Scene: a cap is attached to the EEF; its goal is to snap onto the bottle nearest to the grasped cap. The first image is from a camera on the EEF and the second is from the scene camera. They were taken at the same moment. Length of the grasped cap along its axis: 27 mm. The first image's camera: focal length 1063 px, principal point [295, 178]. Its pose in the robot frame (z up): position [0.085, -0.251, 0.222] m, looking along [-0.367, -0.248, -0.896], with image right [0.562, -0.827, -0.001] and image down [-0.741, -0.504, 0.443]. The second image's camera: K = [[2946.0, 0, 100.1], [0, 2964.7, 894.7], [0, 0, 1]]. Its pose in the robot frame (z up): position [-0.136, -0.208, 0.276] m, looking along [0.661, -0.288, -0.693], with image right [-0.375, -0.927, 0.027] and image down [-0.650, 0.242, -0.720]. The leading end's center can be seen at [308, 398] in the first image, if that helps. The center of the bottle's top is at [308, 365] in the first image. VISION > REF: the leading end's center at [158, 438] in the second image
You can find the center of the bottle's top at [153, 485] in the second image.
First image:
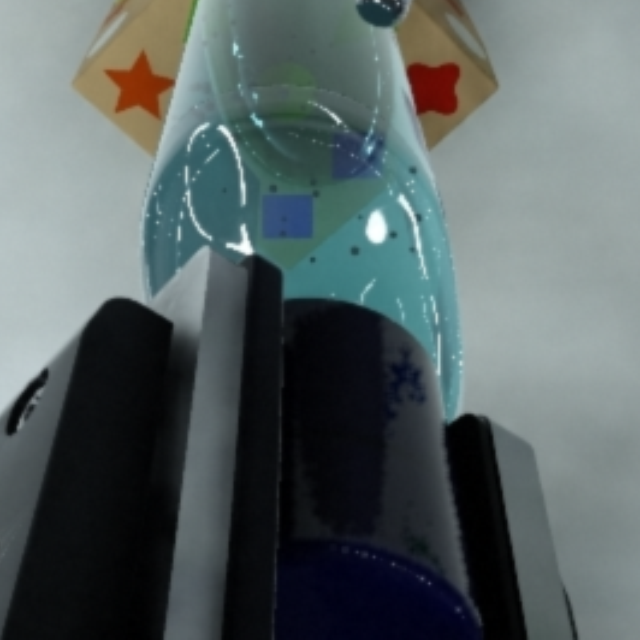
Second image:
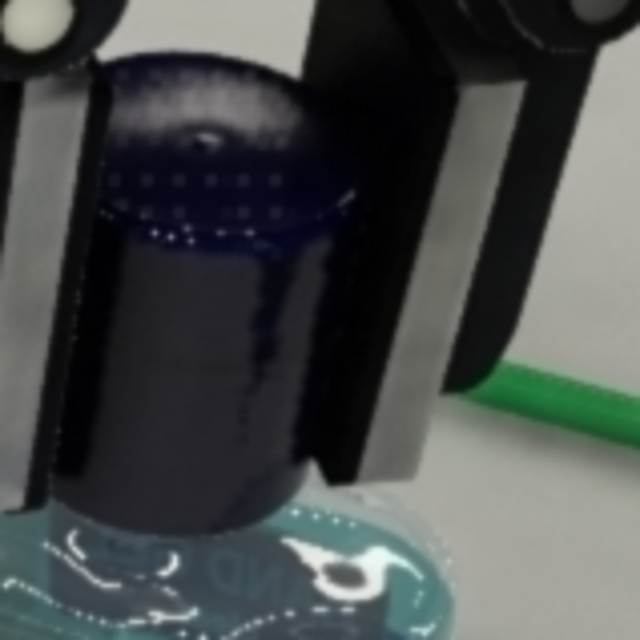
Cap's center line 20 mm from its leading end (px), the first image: [310, 587]
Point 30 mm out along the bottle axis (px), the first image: [312, 625]
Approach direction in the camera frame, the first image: [0.00, -0.44, 0.90]
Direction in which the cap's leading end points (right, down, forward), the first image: [0.00, -0.54, 0.84]
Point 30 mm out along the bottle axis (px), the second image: [170, 138]
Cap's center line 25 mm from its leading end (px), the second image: [203, 159]
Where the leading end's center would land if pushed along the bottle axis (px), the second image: [156, 486]
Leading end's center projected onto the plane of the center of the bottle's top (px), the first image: [308, 367]
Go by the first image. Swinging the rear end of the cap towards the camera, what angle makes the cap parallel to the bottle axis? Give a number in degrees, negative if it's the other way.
6
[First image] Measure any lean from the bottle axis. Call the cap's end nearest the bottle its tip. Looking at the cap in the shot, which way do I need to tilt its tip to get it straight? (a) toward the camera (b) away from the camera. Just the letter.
b
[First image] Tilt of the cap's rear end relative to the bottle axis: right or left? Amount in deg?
0°
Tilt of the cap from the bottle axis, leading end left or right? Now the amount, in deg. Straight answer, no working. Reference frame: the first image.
0°
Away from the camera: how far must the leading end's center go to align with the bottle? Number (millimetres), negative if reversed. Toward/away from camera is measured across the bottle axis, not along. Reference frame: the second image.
0.2
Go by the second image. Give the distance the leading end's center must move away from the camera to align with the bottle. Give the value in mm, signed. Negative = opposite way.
0.2
